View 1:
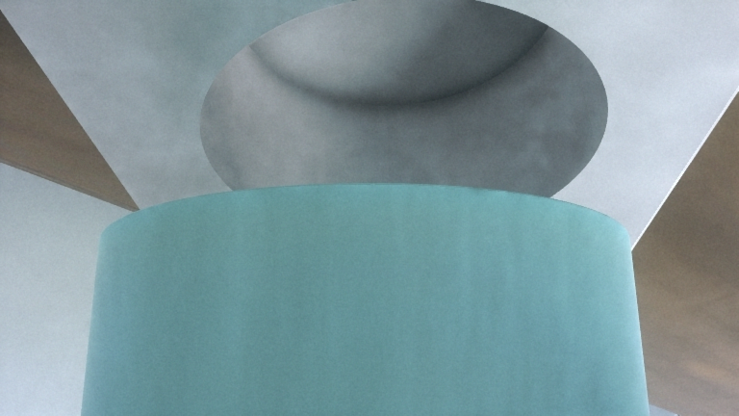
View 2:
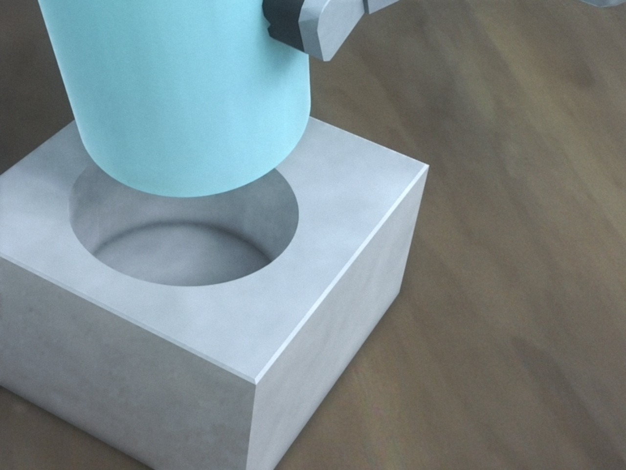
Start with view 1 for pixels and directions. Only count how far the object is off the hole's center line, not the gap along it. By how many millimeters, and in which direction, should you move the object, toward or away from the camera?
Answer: 11.7 mm away from the camera

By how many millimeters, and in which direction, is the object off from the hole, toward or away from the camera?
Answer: 11.7 mm toward the camera

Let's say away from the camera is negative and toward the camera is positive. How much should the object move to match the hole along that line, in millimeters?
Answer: -11.7 mm

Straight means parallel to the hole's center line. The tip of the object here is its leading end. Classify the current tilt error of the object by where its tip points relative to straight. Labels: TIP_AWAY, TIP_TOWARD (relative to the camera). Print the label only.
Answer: TIP_TOWARD

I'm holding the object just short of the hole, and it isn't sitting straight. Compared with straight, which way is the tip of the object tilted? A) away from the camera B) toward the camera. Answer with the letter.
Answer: B

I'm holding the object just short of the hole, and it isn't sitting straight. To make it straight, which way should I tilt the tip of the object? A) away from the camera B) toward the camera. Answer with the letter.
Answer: A

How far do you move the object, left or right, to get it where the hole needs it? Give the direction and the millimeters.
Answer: 5.8 mm right

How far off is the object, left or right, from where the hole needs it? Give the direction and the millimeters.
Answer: 5.8 mm left

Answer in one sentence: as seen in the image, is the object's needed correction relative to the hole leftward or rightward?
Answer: Its needed correction is rightward.
